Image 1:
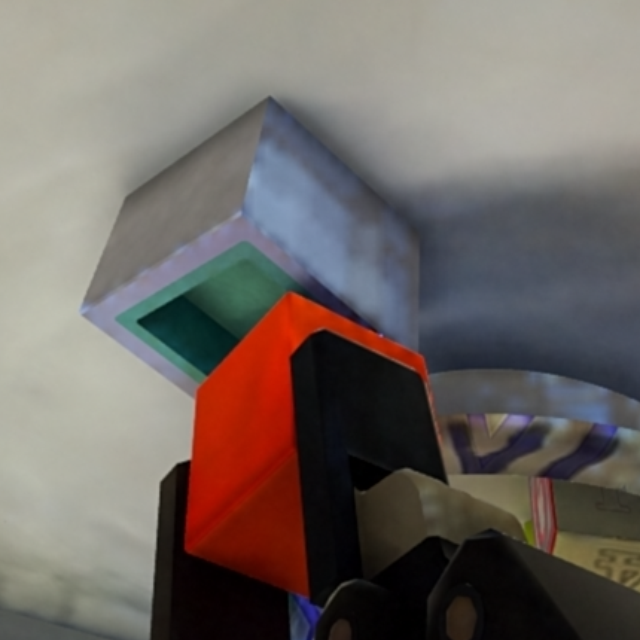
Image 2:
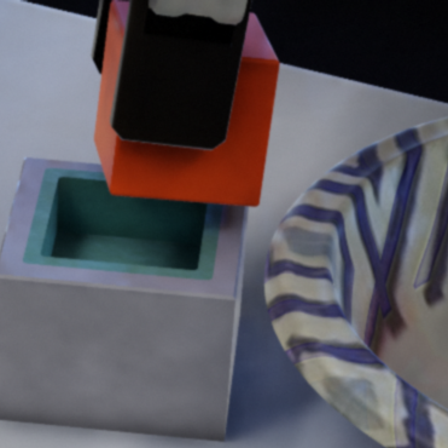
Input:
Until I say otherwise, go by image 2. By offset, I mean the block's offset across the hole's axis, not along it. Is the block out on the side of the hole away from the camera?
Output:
Yes

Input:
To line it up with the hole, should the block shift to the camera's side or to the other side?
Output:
the camera's side

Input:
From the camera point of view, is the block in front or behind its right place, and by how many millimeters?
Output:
Behind, 9 mm

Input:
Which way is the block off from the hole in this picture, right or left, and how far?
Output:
Right, 9 mm

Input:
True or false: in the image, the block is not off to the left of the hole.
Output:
True

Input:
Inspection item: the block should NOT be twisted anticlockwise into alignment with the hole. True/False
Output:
True

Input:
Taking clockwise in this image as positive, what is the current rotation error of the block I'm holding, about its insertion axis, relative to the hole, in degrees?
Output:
-12°

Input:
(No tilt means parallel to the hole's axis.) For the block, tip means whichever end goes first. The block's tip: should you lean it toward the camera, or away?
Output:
away

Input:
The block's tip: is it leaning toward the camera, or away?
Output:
toward

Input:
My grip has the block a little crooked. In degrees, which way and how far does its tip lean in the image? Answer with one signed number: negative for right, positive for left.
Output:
4°
